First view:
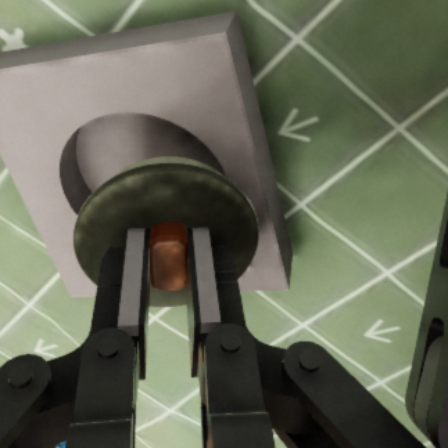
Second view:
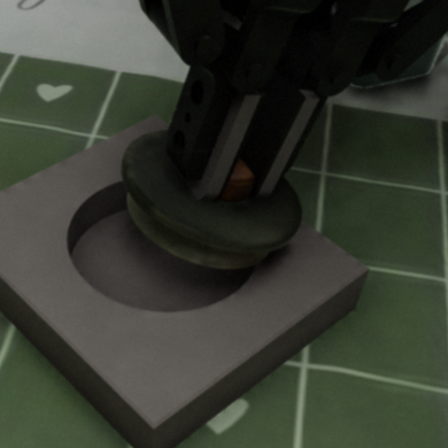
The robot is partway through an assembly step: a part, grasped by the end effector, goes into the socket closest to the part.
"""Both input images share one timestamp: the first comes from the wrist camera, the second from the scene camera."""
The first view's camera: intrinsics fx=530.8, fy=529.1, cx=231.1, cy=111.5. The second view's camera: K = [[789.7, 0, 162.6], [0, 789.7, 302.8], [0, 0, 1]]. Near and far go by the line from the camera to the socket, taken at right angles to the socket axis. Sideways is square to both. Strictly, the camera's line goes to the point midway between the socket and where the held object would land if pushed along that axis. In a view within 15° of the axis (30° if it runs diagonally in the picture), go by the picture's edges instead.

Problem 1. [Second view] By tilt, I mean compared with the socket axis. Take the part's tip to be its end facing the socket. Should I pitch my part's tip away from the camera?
Yes.
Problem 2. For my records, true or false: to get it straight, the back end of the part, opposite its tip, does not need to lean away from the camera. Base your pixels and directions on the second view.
True
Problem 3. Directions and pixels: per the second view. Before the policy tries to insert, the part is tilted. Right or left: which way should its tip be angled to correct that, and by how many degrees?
Right, 13.5 degrees
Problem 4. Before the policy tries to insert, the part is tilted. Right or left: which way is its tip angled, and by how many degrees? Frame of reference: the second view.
Left, 13.5 degrees
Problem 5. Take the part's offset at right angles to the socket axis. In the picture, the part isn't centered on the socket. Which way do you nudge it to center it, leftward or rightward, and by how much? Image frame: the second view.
Leftward, 11 mm
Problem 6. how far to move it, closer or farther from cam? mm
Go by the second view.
closer, 3 mm
